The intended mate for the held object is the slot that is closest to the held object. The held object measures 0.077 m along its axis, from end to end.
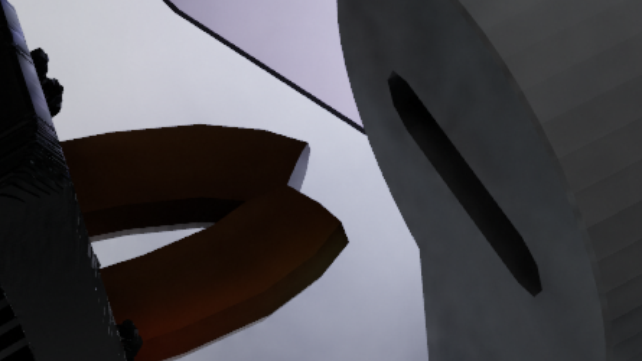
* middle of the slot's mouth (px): (461, 181)
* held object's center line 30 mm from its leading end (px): (112, 250)
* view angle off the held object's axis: 77.0°
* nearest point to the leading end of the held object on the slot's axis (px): (378, 223)
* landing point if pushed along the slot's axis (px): (409, 156)
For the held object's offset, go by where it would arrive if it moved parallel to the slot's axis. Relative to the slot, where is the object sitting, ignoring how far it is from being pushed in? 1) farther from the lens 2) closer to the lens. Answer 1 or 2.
1
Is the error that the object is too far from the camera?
Yes
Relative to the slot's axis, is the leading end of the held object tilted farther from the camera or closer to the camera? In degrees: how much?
closer, 0.8°
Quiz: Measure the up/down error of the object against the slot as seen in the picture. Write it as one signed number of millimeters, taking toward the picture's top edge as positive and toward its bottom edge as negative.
+6.0 mm
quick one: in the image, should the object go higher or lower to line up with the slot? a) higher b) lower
b
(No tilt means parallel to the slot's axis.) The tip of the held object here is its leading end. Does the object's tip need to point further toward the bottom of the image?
No
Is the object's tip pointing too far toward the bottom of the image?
Yes
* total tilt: 11.6°
